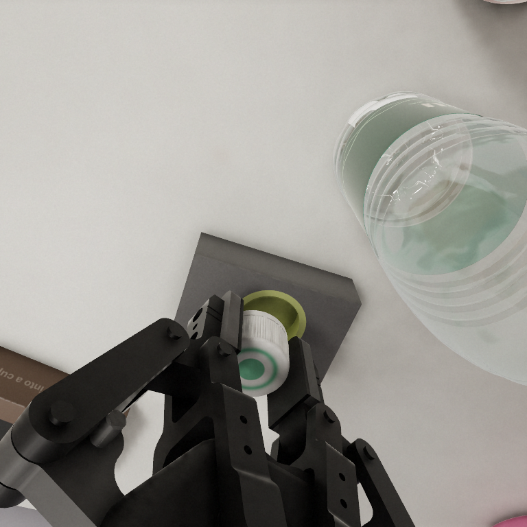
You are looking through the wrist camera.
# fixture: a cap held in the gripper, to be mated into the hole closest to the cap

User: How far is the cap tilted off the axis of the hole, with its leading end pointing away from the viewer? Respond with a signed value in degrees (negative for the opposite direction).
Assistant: -0.5
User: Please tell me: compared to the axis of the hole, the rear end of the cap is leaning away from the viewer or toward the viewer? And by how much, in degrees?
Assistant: away, 0.5°
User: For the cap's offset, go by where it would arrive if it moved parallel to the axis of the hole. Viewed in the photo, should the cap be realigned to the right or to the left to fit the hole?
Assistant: Right
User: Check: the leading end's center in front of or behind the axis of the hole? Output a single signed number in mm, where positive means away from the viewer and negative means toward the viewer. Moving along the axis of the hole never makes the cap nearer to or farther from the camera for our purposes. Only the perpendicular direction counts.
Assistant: -15.5
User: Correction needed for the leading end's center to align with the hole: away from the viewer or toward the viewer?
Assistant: away
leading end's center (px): x=252, y=339
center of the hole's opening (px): x=268, y=323
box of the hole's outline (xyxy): [236, 296, 299, 348]
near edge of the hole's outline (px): x=268, y=295
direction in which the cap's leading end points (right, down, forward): [0.00, -0.45, 0.89]
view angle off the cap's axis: 36.4°
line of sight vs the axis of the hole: 33.9°
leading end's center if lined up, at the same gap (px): x=269, y=368
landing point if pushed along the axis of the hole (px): x=253, y=297
